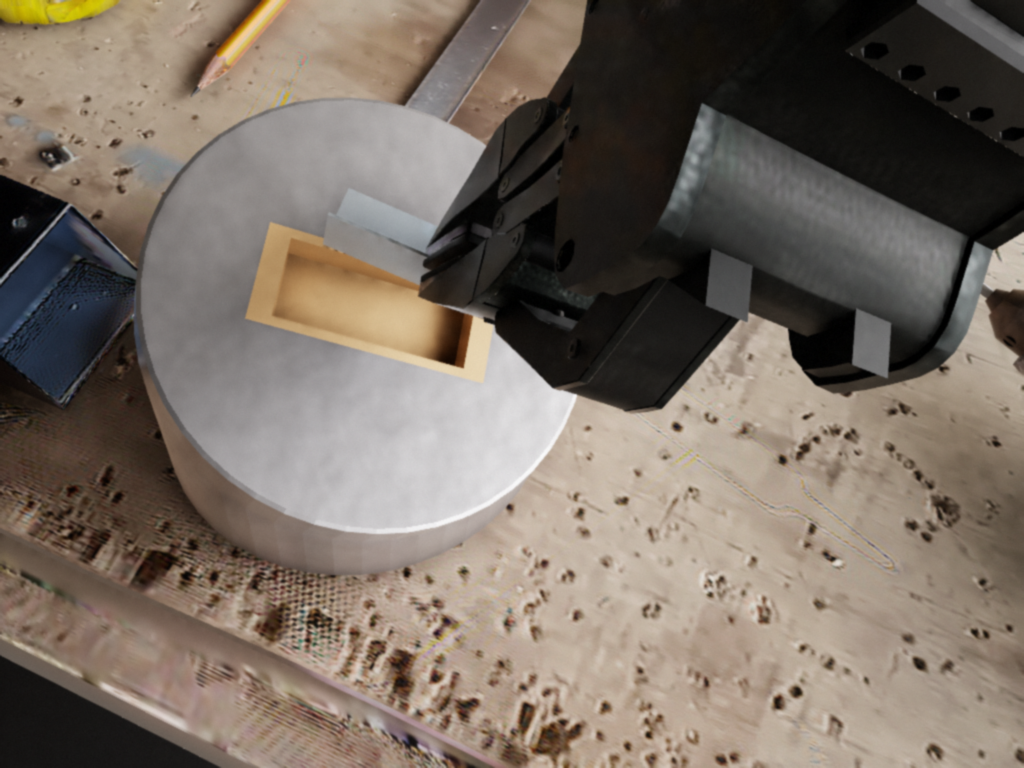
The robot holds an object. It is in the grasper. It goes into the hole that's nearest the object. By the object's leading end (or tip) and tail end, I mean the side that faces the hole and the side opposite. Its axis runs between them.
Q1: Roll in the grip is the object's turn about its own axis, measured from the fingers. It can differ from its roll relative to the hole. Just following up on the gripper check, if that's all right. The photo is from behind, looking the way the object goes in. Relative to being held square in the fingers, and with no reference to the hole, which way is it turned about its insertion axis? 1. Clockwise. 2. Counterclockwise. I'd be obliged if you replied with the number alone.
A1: 1

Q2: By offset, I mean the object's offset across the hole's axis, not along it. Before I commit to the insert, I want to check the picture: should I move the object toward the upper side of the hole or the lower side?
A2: Move it toward the lower side in the picture.

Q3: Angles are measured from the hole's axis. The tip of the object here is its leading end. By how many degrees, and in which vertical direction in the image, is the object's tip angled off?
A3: 1.6° down

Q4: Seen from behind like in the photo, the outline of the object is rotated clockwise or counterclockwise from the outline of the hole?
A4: clockwise

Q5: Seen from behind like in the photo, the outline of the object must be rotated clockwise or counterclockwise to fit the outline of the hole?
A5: counterclockwise

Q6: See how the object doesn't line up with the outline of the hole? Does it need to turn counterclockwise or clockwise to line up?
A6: counterclockwise

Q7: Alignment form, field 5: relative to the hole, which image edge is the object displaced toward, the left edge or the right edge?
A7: Right edge

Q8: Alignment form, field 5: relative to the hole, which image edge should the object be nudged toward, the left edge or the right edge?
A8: Left edge

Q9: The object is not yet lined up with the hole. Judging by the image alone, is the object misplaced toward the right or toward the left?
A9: Toward the right

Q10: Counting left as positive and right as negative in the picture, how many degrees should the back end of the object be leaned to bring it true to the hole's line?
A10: -7.0°

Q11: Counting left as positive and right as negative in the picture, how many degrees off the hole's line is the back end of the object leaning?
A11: 7.0°
